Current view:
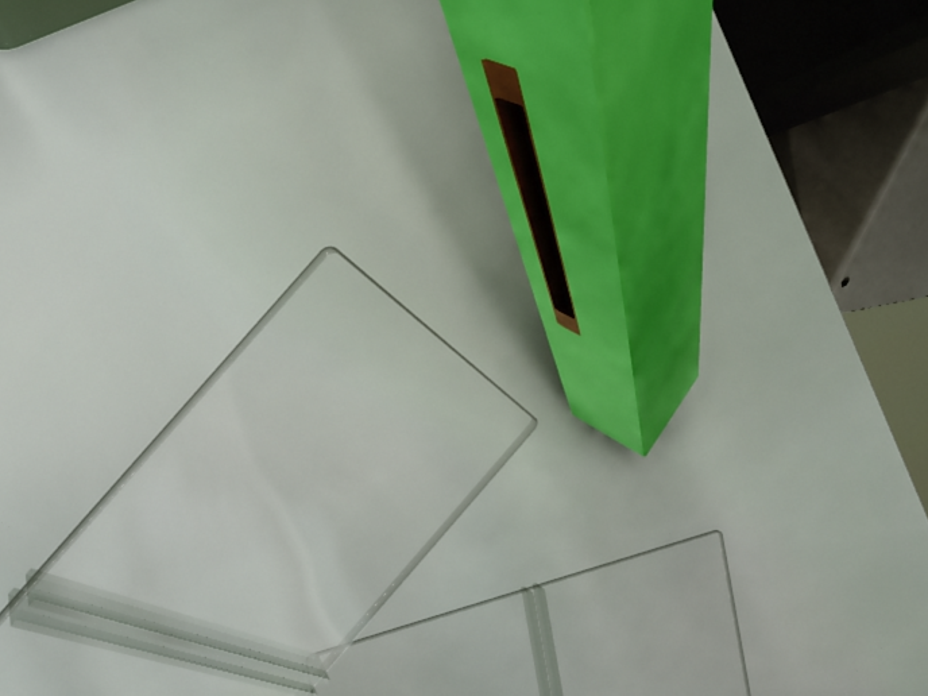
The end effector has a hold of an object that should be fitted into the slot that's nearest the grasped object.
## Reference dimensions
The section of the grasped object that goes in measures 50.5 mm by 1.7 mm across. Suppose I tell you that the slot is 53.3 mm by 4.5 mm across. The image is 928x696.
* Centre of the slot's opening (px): [541, 227]
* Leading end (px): [451, 346]
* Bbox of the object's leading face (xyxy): [327, 240, 542, 423]
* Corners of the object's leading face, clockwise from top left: [327, 240], [536, 418], [542, 423], [333, 245]
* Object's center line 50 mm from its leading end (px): [211, 620]
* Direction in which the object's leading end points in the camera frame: [0.66, -0.75, 0.03]
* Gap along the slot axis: 24.8 mm
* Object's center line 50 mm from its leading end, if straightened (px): [201, 663]
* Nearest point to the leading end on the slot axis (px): [445, 350]
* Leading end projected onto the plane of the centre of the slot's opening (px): [552, 218]
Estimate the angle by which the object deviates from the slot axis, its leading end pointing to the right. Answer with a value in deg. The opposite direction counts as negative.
3
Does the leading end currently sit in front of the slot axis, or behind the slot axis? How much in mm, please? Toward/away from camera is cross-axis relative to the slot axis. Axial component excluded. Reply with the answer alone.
In front, 4.8 mm
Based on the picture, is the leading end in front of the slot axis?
Yes
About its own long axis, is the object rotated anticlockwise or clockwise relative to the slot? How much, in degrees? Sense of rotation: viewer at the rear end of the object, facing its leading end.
Anticlockwise, 18°
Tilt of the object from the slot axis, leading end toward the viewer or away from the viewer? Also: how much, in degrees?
Toward, 14°
